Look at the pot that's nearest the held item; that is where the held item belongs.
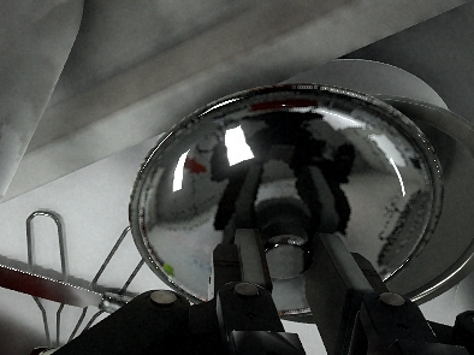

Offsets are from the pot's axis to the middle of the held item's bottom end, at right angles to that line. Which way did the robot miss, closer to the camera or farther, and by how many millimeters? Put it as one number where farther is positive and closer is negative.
-13 mm
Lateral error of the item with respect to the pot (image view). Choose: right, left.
Left
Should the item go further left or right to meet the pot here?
right
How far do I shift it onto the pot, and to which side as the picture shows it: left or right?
18 mm to the right
